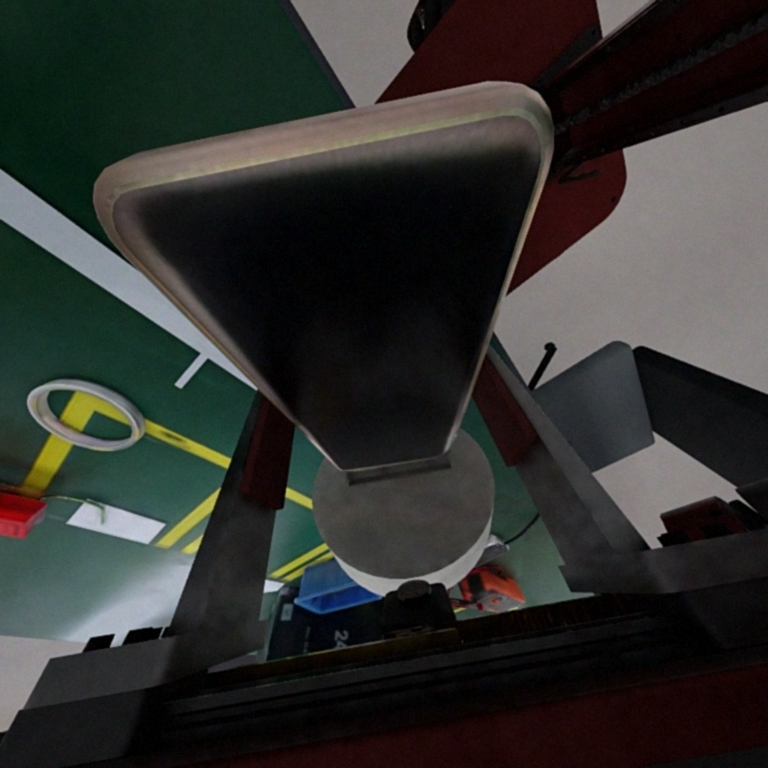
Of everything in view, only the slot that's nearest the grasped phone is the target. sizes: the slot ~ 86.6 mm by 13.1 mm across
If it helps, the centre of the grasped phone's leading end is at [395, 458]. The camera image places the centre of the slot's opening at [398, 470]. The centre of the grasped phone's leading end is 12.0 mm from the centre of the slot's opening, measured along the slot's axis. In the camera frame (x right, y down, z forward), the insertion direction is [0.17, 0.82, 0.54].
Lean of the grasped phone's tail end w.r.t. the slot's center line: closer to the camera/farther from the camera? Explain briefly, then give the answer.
Leading end at [395, 458]
50 mm back along its center line: [389, 433]
If it were straight, that would be at [384, 409]
The difference has a component of 19.7 px closer to the camera
At about 1.05 px/mm, that's 19.7 / 1.05 = 18.8 mm
Its tail end leans asin(18.8 / 50) = 22° that way, so its leading end points farther from the camera
=> Closer
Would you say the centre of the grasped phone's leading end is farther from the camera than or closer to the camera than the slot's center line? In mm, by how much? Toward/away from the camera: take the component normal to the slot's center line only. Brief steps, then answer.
Leading end at [395, 458], slot at [398, 470]
Gap along the axis ≈ 12.0 mm
Pushed straight in, it lands at [397, 468]
Its miss has a component of 1.7 px farther from the camera
Scale that way ≈ 1.06 px/mm
Offset = 1.7 / 1.06 = 1.6 mm
=> Farther, 1.6 mm
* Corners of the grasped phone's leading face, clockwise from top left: [349, 460], [439, 444], [443, 457], [350, 473]
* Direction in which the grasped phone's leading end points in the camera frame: [0.12, 0.57, 0.81]
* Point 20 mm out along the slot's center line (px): [394, 453]
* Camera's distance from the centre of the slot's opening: 20.1 cm
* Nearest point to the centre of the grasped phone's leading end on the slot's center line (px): [396, 460]
